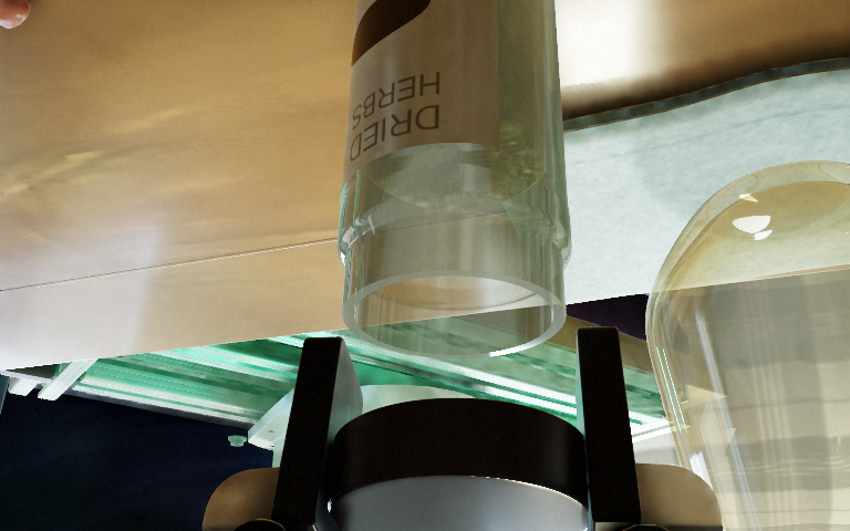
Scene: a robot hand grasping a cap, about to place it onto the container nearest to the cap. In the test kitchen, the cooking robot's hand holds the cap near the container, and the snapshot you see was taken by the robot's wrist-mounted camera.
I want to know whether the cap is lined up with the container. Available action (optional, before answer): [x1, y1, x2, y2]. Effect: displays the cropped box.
[290, 91, 730, 531]
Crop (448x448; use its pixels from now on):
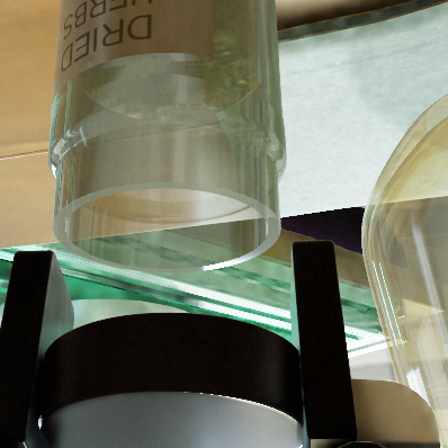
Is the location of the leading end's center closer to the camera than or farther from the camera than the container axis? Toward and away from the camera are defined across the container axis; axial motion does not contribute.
Farther
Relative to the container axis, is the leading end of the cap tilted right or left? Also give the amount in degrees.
0 deg
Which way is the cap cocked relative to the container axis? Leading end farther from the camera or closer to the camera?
Farther
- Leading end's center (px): (173, 367)
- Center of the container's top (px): (166, 232)
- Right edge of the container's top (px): (281, 233)
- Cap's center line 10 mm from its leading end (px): (172, 425)
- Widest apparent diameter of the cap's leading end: 260 px
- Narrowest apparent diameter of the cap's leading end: 100 px
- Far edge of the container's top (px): (166, 272)
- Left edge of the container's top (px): (52, 232)
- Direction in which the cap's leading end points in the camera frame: [0.03, -0.82, 0.57]
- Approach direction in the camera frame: [0.02, -0.89, 0.45]
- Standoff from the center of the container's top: 20.2 mm
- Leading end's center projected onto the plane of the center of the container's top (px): (173, 257)
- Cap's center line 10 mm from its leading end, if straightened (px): (173, 427)
